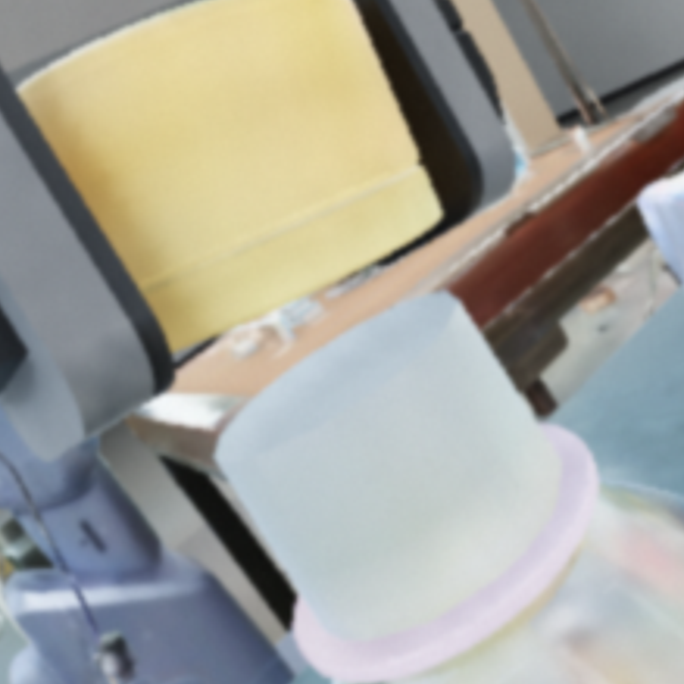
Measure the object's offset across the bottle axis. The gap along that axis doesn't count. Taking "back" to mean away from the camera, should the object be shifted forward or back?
back
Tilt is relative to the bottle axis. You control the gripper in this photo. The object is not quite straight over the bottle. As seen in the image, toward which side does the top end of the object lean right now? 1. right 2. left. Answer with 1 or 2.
1
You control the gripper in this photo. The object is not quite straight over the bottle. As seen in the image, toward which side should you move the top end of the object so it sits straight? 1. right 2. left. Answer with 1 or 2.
2
